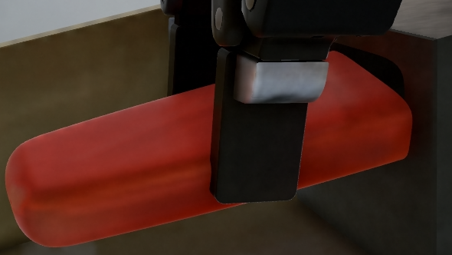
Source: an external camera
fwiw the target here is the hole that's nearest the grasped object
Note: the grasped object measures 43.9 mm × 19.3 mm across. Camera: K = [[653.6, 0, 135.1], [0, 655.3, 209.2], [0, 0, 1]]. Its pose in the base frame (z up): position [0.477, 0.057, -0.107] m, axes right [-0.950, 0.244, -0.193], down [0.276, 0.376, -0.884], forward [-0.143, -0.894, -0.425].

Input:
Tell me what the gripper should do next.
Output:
Turn the grasped object 12 deg counterclockwise, as seen from its tail end. Move the grasped object 5.6 mm up in the image and 3.5 mm away from the camera. Then guide it straight in.

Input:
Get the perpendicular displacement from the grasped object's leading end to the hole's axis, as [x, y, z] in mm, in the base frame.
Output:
[0.0, -5.3, 4.0]

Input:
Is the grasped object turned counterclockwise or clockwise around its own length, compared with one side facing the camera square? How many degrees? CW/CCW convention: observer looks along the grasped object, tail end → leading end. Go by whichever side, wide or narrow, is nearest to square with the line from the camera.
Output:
Clockwise, 34 deg

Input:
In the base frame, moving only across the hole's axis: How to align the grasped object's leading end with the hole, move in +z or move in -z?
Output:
+z

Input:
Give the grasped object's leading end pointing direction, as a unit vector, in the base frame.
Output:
[-1.00, 0.00, 0.00]

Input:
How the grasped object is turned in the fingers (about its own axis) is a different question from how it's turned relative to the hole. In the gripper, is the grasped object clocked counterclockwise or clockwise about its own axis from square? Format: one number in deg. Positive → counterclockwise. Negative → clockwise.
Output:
-12
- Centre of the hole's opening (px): (357, 84)
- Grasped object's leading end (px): (366, 101)
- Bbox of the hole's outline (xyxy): [317, 41, 404, 132]
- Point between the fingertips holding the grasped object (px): (222, 171)
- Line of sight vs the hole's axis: 61 deg
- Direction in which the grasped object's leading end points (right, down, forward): [0.95, -0.28, 0.14]
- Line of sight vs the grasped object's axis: 61 deg
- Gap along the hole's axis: 0.2 mm
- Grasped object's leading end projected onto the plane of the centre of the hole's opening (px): (367, 101)
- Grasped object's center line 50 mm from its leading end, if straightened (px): (206, 146)
